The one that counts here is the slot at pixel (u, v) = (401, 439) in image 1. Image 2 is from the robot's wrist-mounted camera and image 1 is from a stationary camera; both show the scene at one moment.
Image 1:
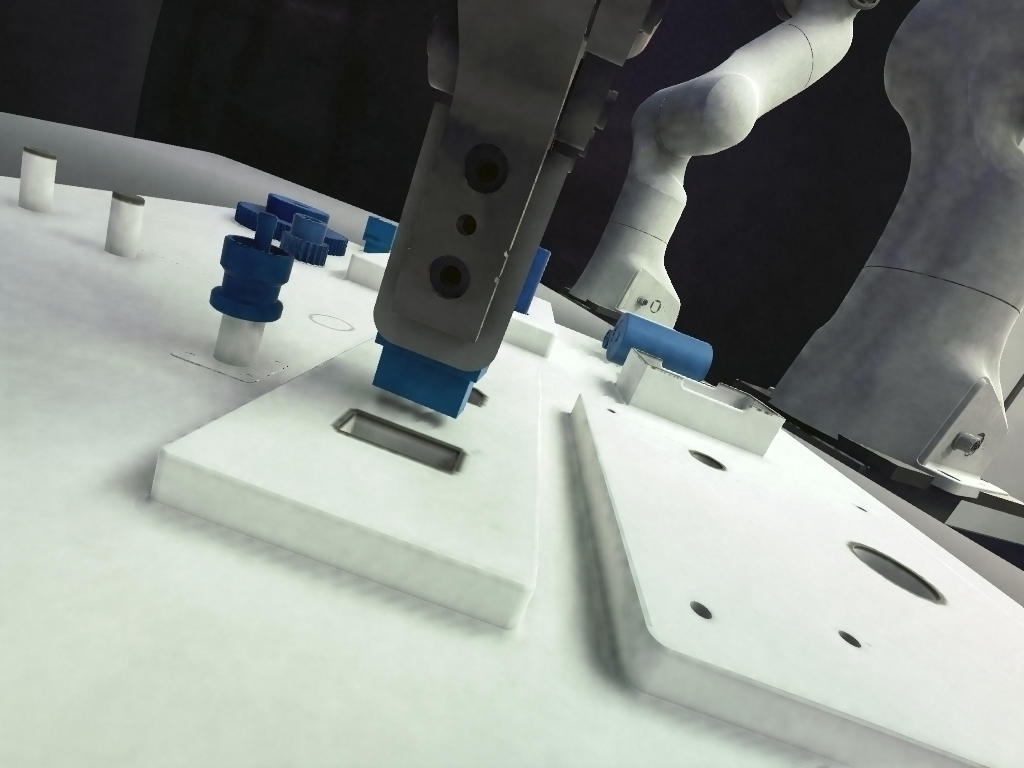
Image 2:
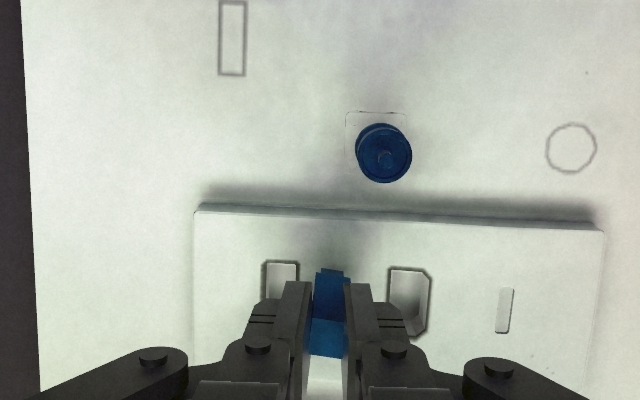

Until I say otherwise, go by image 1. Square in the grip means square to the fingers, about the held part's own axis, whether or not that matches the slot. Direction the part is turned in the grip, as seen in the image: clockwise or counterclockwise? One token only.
clockwise
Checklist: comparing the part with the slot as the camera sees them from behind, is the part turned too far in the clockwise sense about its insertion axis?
Yes
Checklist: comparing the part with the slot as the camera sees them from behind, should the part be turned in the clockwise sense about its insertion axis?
No
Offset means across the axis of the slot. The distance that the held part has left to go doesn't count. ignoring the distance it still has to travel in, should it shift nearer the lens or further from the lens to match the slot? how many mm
nearer the lens, 14.0 mm
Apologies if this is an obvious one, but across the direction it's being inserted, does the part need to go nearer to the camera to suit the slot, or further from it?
nearer
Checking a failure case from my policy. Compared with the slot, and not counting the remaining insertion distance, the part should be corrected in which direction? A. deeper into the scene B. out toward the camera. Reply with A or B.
B
